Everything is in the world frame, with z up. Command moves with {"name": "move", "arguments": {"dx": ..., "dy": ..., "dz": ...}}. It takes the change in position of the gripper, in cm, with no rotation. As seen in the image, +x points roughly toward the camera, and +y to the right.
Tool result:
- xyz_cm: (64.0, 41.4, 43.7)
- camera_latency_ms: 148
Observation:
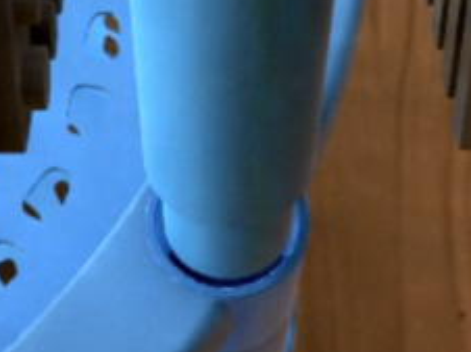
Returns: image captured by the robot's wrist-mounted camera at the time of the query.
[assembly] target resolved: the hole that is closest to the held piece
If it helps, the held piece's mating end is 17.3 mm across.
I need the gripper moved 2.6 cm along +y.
{"name": "move", "arguments": {"dx": 0.0, "dy": 2.6, "dz": 0.0}}

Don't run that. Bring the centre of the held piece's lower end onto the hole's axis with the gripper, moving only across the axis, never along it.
{"name": "move", "arguments": {"dx": -0.2, "dy": 0.0, "dz": 0.0}}
